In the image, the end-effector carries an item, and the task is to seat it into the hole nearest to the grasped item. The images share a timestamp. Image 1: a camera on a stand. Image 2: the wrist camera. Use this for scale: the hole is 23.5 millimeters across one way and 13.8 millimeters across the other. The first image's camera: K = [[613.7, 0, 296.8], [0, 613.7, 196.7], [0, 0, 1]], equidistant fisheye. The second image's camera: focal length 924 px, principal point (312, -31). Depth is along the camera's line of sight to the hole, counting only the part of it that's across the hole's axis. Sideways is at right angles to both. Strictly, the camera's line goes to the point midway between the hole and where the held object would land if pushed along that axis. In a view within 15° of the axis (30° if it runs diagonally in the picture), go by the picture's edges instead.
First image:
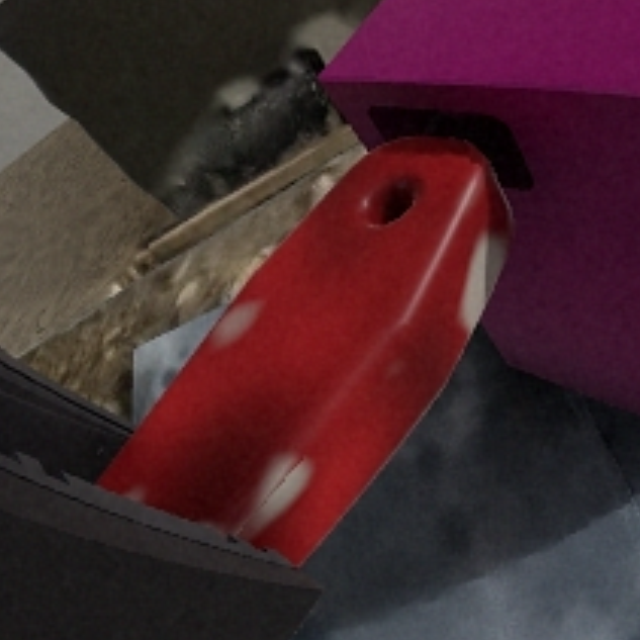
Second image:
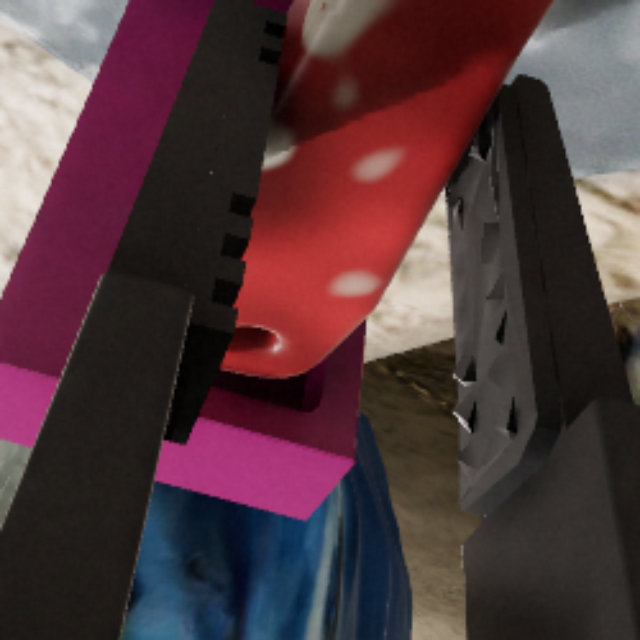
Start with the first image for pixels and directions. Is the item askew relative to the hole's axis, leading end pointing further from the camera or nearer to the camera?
Further

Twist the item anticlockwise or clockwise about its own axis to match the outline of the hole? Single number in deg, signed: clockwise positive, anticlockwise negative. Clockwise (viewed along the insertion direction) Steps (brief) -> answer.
Across its leading end, its midline runs from (436, 129) to (474, 197)
Matched to the hole, that would run from (438, 129) to (472, 197)
So it's rolled about 3° anticlockwise
Final answer: 3

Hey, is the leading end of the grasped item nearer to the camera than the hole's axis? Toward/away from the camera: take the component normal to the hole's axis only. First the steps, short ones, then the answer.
The first image: leading end at (456, 164), hole at (447, 146)
The second image: leading end at (239, 334), hole at (250, 350)
Let g be the gap along the axis, d the offset away from the first image's camera, and s the offset to the right in the first image
s ≈ 2.3 mm
In the first image it looks 1.3 mm out along the axis: 0.86 g + 0.51 d - 0.01 s = 1.3
In the second image it looks 1.0 mm out along the axis: 0.49 g + 0.78 d + 0.38 s = 1.0
Solving: g = 2.3 mm, d = -1.3 mm
Final answer: Yes
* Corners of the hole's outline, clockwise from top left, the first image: (361, 104), (504, 115), (538, 193), (403, 169)
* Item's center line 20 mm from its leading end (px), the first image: (372, 285)
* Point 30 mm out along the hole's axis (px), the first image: (321, 334)
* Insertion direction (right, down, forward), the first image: [0.57, -0.76, 0.32]
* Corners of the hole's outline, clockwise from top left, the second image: (185, 287), (330, 328), (319, 416), (163, 373)
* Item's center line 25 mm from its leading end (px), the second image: (282, 252)
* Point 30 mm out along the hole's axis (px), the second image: (309, 242)
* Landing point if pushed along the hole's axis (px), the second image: (235, 341)
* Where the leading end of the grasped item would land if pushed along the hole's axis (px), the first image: (464, 152)

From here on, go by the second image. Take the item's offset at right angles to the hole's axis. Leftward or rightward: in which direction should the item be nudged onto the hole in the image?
Rightward
